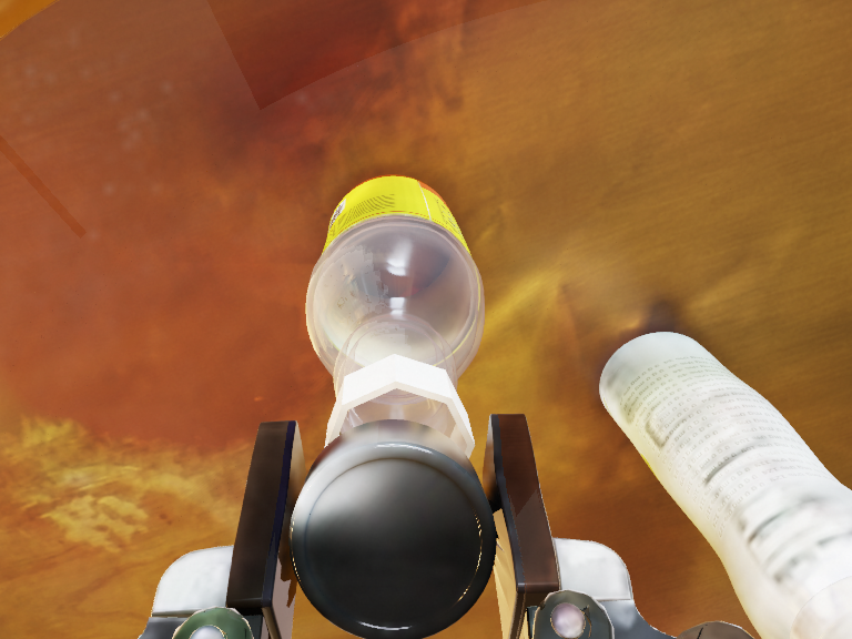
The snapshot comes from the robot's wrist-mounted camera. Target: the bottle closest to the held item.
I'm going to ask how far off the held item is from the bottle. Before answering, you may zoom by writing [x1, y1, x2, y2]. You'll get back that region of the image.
[190, 249, 580, 639]
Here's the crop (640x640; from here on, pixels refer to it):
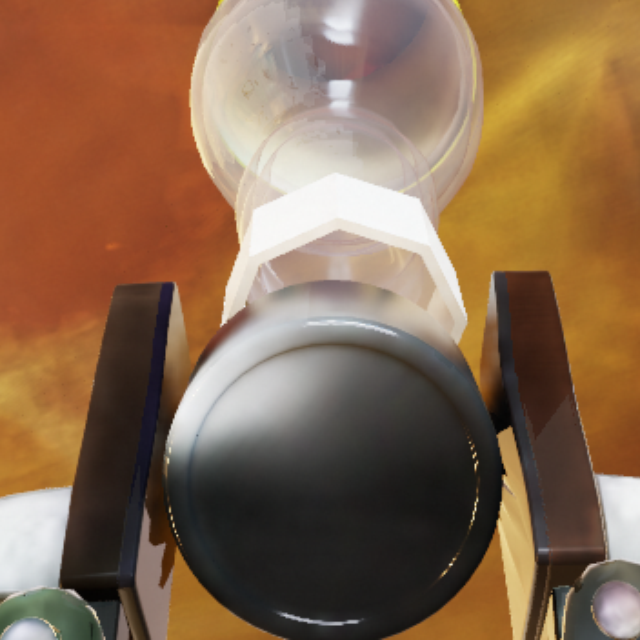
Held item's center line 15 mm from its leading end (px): [333, 476]
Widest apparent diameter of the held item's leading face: 298 px
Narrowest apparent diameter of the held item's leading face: 286 px
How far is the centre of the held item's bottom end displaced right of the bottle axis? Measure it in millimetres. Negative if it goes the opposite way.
-2
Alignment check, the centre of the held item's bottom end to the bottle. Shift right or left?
Right
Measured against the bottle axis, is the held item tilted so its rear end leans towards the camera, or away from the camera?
Towards
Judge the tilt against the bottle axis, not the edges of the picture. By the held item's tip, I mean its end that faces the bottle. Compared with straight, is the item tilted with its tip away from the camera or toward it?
It's tilted with its tip away from the camera.
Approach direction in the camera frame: [-0.06, -0.34, 0.94]
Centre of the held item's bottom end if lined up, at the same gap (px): [344, 363]
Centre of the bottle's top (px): [343, 330]
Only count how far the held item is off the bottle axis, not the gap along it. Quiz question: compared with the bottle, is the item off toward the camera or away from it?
Away from it
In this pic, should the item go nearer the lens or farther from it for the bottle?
Nearer
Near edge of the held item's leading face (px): [327, 276]
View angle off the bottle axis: 30 degrees
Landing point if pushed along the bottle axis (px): [331, 387]
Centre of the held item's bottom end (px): [332, 423]
